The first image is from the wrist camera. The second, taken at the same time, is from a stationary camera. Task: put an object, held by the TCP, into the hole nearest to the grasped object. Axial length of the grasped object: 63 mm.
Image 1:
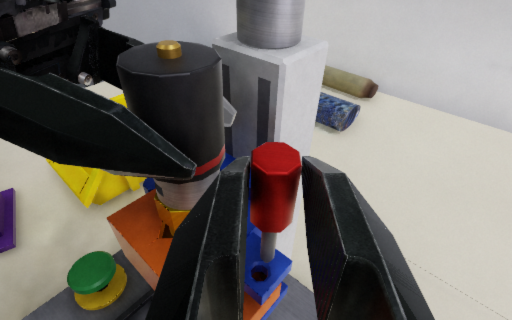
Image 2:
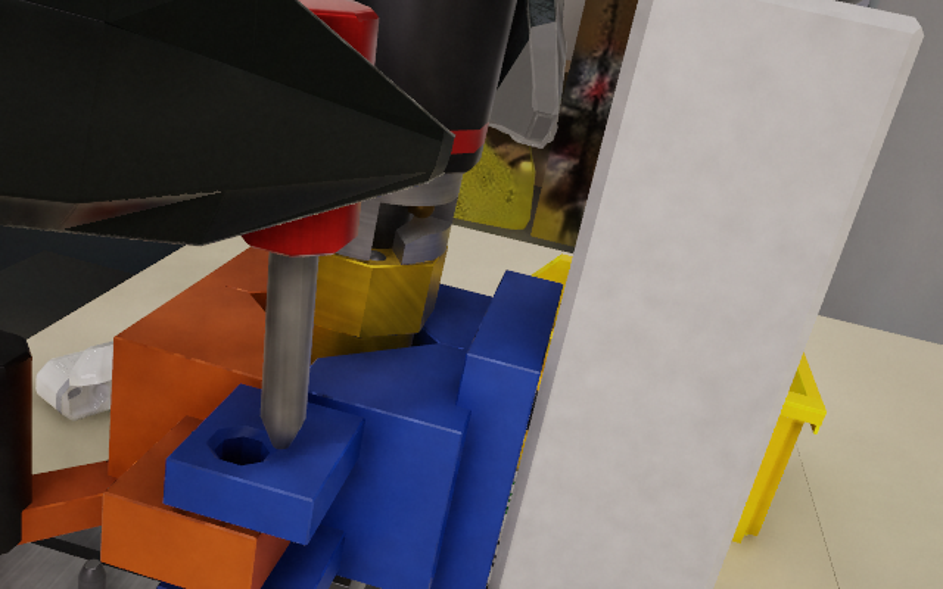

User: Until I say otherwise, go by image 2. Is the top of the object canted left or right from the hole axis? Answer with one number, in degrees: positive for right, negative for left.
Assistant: -3.0
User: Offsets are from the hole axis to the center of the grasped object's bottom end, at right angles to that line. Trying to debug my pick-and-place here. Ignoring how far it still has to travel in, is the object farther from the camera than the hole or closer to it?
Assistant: Closer
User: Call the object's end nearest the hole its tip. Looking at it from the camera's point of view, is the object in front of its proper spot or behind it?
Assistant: front
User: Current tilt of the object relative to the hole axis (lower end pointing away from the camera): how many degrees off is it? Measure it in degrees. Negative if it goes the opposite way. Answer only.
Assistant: 1.2
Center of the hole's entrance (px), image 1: (259, 271)
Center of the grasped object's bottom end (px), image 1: (266, 260)
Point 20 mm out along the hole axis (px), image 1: (261, 245)
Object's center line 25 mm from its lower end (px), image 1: (269, 228)
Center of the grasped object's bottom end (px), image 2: (281, 445)
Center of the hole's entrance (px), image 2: (243, 444)
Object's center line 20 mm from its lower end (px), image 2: (289, 324)
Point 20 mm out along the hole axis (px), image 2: (256, 323)
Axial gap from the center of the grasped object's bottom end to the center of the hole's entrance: 1 mm
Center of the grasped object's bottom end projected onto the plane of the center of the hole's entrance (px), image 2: (280, 452)
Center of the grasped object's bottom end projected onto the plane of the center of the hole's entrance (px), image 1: (266, 262)
